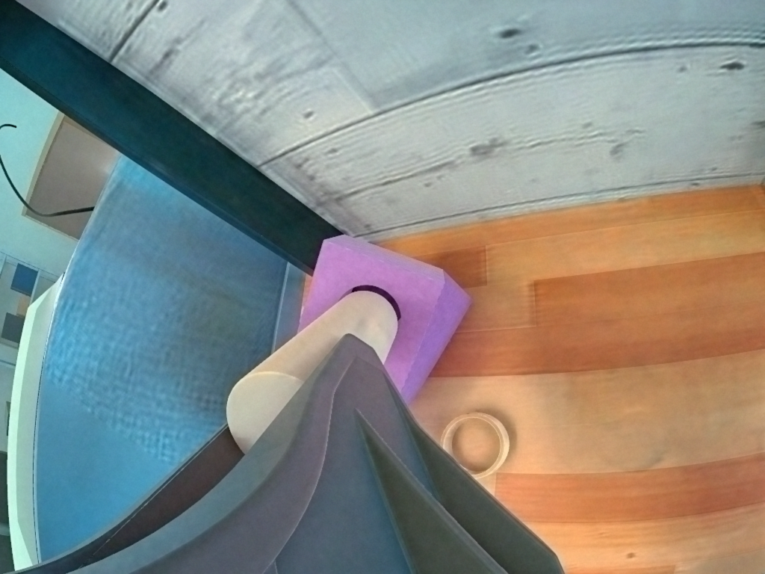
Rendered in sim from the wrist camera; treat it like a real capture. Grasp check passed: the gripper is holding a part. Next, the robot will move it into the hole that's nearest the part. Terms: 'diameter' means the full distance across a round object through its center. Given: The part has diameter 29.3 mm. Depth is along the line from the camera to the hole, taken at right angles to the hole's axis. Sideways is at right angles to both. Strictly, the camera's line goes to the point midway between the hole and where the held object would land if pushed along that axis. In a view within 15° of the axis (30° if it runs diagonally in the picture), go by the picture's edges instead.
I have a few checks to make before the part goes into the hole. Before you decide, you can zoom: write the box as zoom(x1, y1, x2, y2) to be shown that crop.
zoom(290, 270, 440, 420)
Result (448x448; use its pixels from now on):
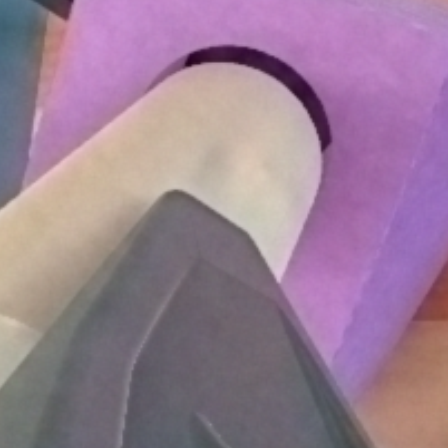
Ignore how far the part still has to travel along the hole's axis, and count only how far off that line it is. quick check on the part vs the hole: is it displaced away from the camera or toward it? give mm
away from the camera, 1.7 mm
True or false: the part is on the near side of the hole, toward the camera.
False
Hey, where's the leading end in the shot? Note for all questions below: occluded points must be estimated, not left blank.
(224, 157)
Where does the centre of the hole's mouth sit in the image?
(231, 144)
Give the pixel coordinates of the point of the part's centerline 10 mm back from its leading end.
(210, 177)
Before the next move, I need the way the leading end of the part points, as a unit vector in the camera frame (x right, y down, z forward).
[0.16, -0.18, 0.97]
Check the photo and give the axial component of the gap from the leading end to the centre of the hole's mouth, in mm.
2.0
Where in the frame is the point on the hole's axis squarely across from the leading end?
(229, 147)
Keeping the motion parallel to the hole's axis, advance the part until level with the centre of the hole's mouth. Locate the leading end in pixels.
(227, 154)
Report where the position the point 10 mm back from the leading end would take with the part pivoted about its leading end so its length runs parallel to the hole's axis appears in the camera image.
(211, 178)
